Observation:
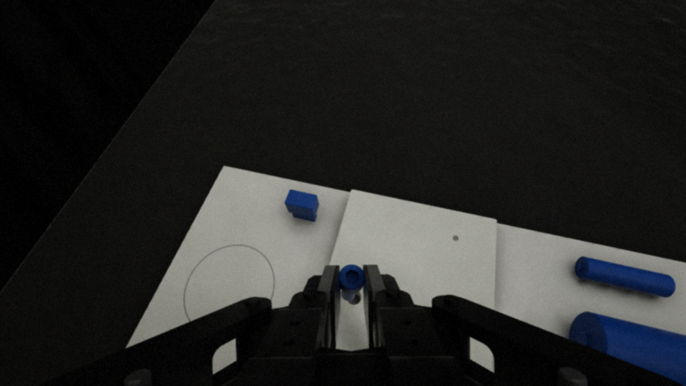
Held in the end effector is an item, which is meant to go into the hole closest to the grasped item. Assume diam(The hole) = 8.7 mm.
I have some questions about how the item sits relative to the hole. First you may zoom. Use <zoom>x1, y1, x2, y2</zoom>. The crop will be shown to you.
<zoom>290, 240, 390, 340</zoom>
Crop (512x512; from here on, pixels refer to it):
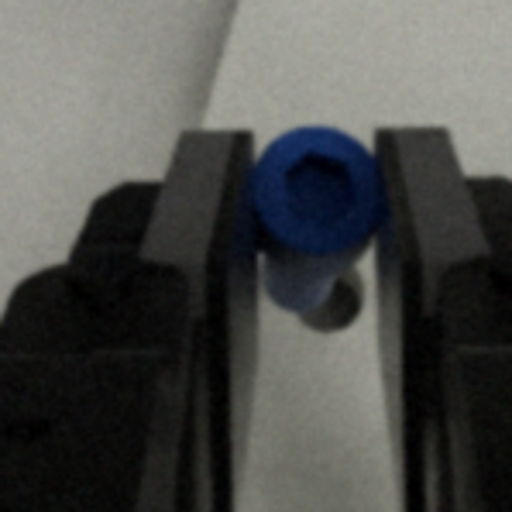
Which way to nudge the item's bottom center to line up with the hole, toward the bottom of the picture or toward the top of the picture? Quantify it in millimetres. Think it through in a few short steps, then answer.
Bottom at (296, 276), hole at (326, 293)
Gap along the axis ≈ 26.6 mm
Pushed straight in, it lands at (303, 322)
Its miss has a component of 29.2 px toward the bottom of the picture
Scale that way ≈ 8.62 px/mm
Offset = 29.2 / 8.62 = 3.4 mm
Answer: Up, 3.4 mm
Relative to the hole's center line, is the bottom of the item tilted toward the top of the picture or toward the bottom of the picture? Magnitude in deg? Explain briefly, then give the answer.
Bottom at (296, 276)
20 mm back along its center line: (312, 212)
If it were straight, that would be at (290, 231)
The difference has a component of 19.8 px toward the top of the picture
At about 10.66 px/mm, that's 19.8 / 10.66 = 1.9 mm
Its top leans asin(1.9 / 20) = 5° that way, so its bottom points toward the bottom of the picture
Answer: Down, 5°
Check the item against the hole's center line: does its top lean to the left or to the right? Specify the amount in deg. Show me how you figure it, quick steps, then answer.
Bottom at (296, 276)
20 mm back along its center line: (312, 212)
If it were straight, that would be at (290, 231)
The difference has a component of 21.7 px to the right
At about 10.52 px/mm, that's 21.7 / 10.52 = 2.1 mm
Its top leans asin(2.1 / 20) = 6° that way, so its bottom points to the left
Answer: Right, 6°
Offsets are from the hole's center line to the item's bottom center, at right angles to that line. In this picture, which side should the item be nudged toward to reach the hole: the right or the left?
It should be nudged toward the right.
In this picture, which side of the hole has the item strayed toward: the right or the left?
It has strayed toward the left.
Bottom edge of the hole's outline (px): (327, 331)
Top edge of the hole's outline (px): (326, 255)
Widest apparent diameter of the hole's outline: 75 px
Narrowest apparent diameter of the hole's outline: 72 px
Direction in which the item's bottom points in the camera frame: [-0.06, 0.57, 0.82]
